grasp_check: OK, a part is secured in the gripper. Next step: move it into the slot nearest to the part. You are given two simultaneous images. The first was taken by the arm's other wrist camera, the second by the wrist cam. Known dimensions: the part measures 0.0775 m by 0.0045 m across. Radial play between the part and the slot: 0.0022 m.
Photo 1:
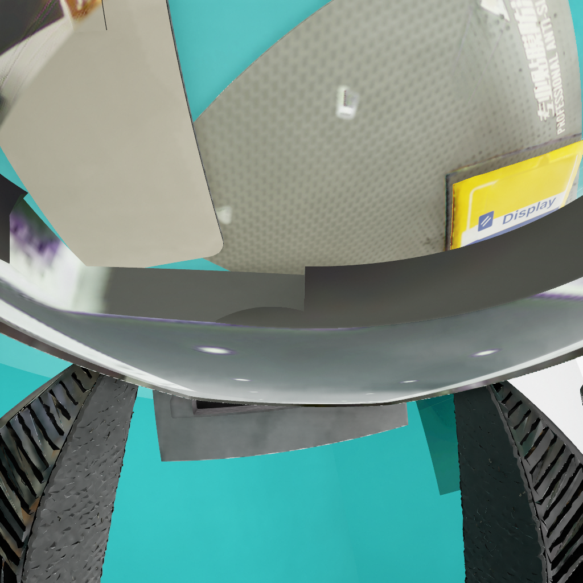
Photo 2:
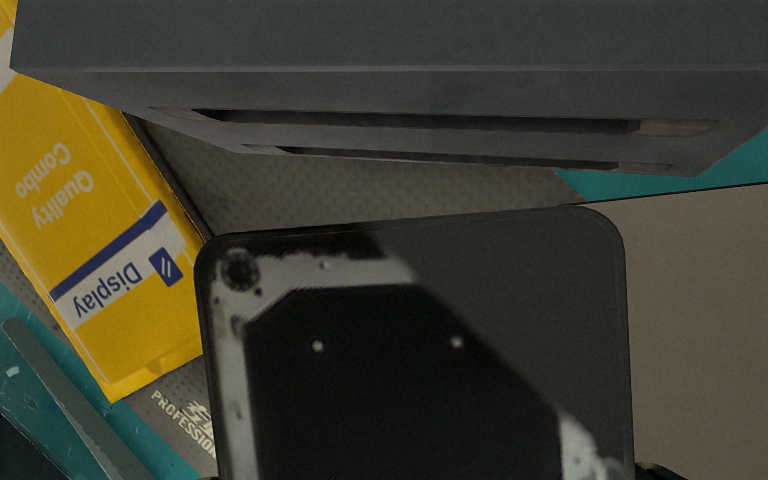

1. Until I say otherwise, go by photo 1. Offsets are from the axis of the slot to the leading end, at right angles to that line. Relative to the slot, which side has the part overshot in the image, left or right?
Left
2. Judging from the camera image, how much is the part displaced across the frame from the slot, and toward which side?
2 mm toward the left
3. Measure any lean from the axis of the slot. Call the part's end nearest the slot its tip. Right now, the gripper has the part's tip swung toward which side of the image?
Right
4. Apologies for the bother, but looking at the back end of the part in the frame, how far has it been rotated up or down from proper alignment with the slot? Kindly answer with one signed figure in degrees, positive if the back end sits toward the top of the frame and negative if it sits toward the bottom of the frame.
+9°
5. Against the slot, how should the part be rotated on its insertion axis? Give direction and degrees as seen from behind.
Anticlockwise 9°
